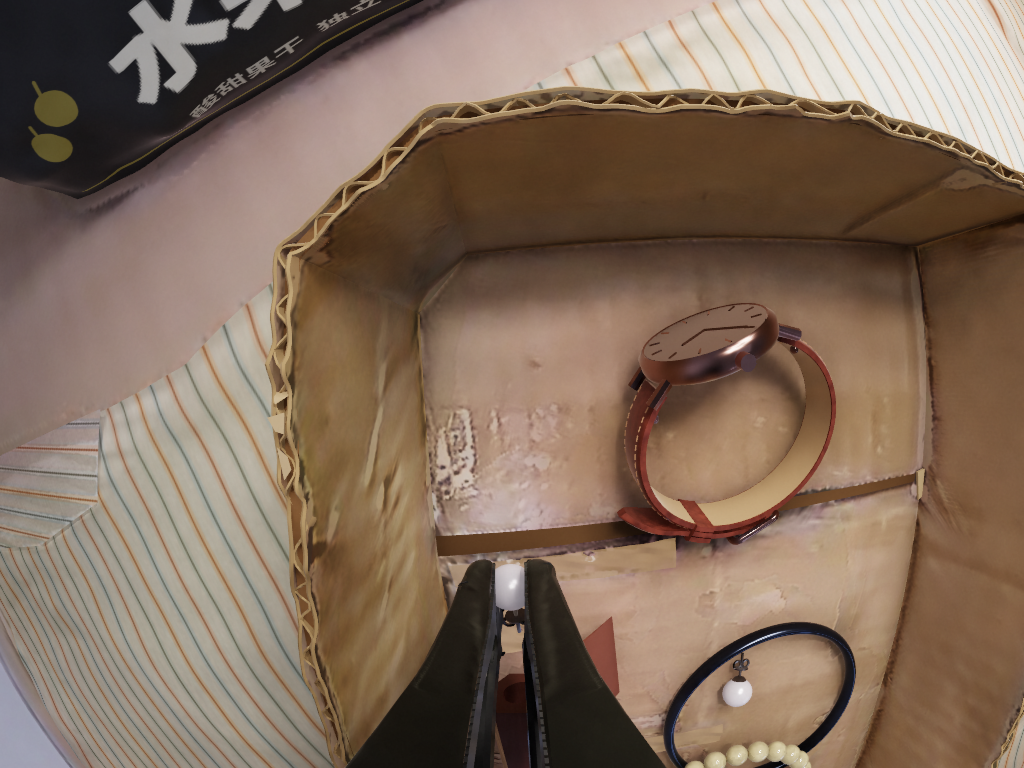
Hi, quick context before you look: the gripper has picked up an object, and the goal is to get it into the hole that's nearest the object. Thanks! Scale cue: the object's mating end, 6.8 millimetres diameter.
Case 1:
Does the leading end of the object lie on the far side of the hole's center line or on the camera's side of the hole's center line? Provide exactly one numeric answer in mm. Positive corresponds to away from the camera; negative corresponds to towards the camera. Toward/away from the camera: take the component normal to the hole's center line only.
-1.6

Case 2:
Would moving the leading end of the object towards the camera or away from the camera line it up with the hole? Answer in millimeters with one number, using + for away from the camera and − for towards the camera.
1.6

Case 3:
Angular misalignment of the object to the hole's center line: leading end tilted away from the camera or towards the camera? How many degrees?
15° away

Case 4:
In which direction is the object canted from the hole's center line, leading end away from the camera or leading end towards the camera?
away

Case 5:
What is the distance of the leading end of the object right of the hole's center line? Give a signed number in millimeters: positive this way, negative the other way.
2.4

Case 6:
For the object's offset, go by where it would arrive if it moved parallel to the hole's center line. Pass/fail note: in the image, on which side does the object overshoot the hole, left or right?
Right

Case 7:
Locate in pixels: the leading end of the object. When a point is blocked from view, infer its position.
(519, 632)

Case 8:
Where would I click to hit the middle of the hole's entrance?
(520, 692)

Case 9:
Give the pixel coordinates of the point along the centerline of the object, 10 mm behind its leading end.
(513, 599)

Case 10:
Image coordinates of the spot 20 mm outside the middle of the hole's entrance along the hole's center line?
(506, 622)

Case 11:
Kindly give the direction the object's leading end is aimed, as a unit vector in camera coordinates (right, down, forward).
[0.14, 0.94, 0.32]

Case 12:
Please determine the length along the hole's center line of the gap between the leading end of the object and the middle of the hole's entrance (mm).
17.9

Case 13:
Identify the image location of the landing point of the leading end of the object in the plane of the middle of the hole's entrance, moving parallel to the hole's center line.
(531, 694)
